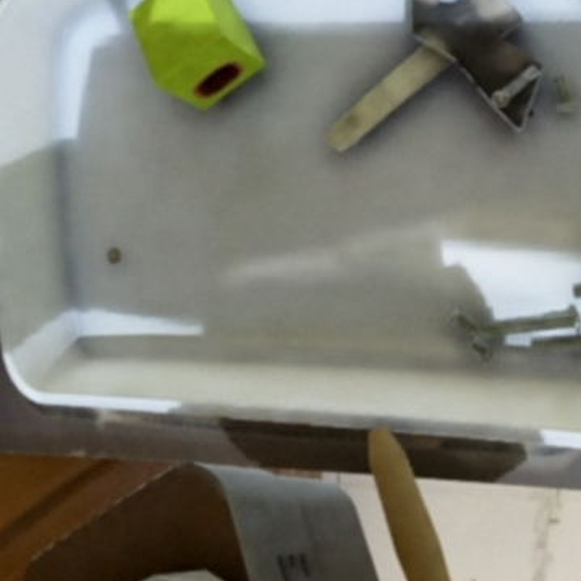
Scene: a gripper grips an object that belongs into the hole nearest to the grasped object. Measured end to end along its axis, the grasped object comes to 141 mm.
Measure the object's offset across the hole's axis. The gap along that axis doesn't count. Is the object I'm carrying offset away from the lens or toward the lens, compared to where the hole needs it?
It's offset away from the lens.
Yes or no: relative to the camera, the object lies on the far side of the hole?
Yes
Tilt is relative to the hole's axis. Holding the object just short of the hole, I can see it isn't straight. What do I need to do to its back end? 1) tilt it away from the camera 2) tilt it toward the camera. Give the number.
1
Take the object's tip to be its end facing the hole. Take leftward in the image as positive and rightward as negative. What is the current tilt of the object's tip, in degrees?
-6°
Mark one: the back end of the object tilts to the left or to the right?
left
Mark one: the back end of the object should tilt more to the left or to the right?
right
